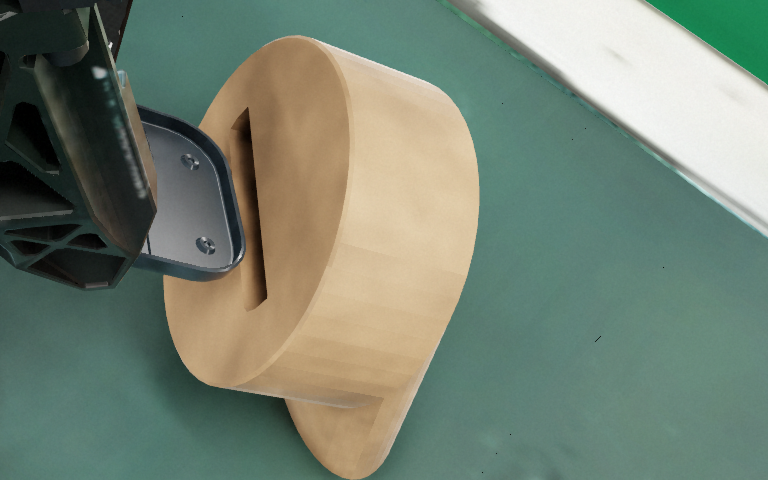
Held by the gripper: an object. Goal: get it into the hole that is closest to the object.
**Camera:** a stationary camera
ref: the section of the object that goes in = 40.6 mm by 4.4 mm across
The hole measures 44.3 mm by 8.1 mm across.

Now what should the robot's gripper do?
Roll the object 10 deg clockwise, as seen from its rear end. Shift the object 1 mm toward the camera. Then slide it straight in.
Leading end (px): [232, 209]
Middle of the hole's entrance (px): [246, 207]
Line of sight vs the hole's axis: 62 deg
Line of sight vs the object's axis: 63 deg
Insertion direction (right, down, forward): [0.80, 0.22, 0.57]
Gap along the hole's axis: 2 mm
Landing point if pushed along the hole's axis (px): [242, 211]
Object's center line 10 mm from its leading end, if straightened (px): [186, 197]
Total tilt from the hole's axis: 1 deg
